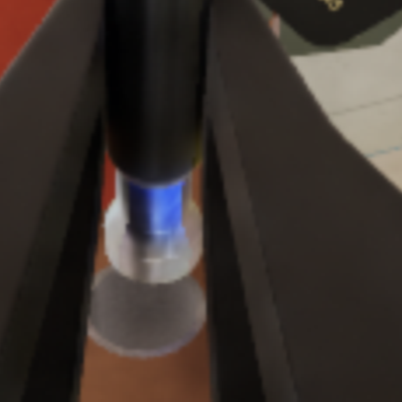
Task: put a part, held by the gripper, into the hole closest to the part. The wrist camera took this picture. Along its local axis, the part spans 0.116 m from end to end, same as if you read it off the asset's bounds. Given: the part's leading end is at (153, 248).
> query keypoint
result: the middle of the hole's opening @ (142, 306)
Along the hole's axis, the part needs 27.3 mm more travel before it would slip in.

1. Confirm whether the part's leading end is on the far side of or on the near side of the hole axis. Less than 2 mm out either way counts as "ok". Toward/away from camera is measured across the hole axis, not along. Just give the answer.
near side
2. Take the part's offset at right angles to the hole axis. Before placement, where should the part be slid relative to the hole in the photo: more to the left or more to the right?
It should be slid more to the left.
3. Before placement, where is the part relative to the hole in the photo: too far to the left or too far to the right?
It's too far to the right.
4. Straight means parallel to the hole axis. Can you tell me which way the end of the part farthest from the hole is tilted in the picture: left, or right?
Right
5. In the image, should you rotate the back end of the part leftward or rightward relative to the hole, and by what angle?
Leftward, 3°
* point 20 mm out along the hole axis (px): (134, 242)
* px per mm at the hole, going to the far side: 5.3
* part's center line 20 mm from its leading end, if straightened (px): (145, 162)
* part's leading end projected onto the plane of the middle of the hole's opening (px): (162, 337)
